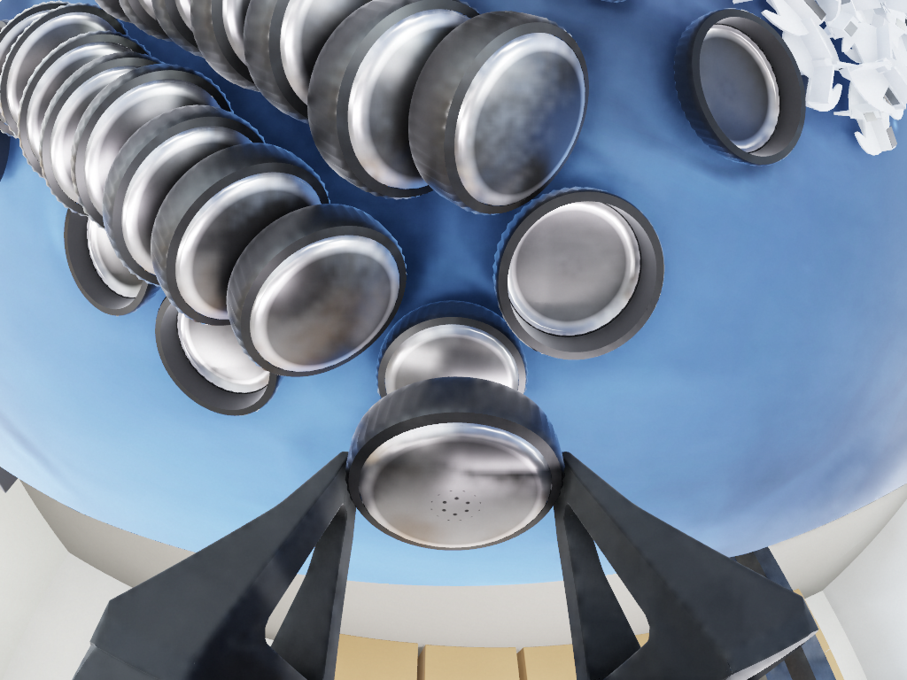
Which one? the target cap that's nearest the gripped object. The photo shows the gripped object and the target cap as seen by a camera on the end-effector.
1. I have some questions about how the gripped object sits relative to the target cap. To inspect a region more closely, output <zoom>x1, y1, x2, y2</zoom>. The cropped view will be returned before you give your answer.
<zoom>270, 270, 550, 550</zoom>
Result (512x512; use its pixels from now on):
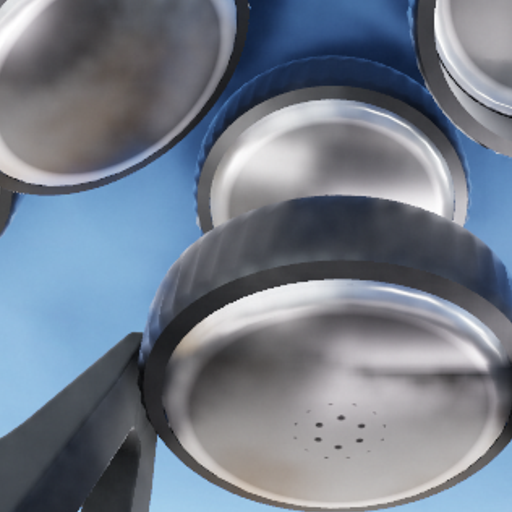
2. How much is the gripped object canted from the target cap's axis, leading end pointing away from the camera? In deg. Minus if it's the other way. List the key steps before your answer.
If it were straight, the gripped object would be seen about 44° from end-on
It's seen about 45° from end-on
Its rear end leans 45 - 44 = 1° away from the camera, so its leading end points toward the camera
Answer: -1
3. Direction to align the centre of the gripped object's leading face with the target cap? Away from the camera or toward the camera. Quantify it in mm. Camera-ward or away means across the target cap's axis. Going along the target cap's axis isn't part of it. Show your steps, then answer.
Leading end at [337, 349], target cap at [332, 221]
Gap along the axis ≈ 37.5 mm
Pushed straight on, it lands at [334, 213]
Its miss has a component of 7.9 px toward the camera
Scale that way ≈ 4.26 px/mm
Offset = 7.9 / 4.26 = 1.9 mm
Answer: away, 1.9 mm
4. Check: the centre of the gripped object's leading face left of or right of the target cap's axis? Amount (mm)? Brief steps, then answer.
Leading end at [337, 349], target cap at [332, 221]
Gap along the axis ≈ 37.5 mm
Pushed straight on, it lands at [334, 213]
Its miss has a component of 1.8 px right
Scale that way ≈ 5.14 px/mm
Offset = 1.8 / 5.14 = 0.4 mm
Answer: right, 0.4 mm
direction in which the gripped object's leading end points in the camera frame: [-0.01, -0.46, 0.89]
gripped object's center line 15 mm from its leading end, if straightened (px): [339, 424]
